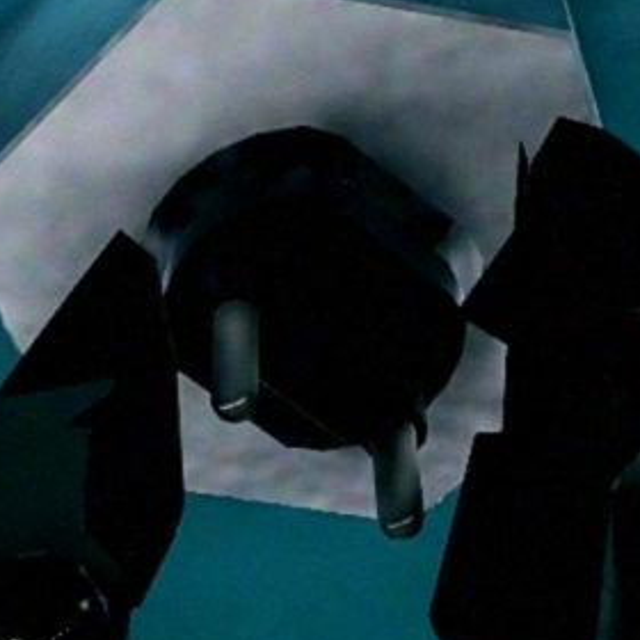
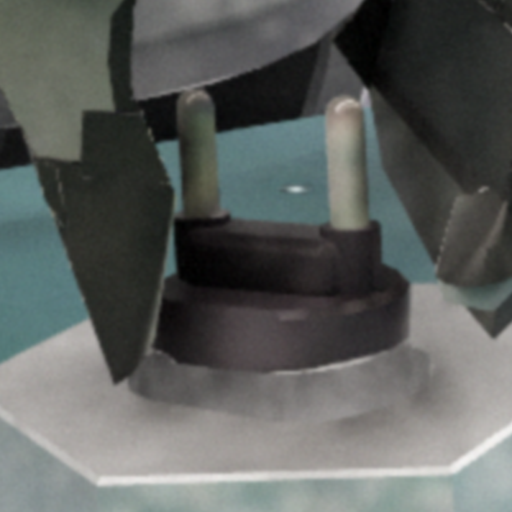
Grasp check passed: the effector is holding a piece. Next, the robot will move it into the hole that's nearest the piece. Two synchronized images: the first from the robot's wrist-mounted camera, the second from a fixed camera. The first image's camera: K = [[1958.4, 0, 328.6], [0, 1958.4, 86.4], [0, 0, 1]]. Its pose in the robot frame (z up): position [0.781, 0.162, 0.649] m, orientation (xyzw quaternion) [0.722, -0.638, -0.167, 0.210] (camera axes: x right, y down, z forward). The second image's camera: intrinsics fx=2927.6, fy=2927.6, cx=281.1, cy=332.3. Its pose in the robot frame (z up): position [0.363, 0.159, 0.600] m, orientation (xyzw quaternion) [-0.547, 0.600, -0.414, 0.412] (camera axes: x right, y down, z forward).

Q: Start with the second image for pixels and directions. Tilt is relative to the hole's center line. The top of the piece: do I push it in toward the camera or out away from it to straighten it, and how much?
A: In toward the camera, 4 degrees

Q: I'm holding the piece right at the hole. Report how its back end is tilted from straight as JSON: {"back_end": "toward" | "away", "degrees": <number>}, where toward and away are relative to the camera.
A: {"back_end": "away", "degrees": 4}

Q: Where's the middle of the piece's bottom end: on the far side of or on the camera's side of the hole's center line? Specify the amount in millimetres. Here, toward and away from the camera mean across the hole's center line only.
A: 0.0 mm

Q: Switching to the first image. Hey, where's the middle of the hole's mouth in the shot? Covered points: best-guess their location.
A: [309, 272]

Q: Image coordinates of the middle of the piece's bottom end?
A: [312, 292]

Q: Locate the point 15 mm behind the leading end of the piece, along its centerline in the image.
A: [316, 383]

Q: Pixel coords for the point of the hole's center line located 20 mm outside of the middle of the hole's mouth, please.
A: [313, 406]

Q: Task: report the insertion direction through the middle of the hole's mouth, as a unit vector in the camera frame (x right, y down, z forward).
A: [-0.03, -0.52, 0.86]

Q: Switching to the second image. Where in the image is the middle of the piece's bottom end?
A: [281, 343]

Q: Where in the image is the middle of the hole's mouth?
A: [280, 371]

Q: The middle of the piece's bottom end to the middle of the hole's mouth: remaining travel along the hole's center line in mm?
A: 3.3 mm

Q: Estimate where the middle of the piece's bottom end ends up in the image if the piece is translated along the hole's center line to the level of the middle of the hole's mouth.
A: [282, 371]

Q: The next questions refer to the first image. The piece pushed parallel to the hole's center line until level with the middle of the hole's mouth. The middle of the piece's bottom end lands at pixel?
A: [311, 272]
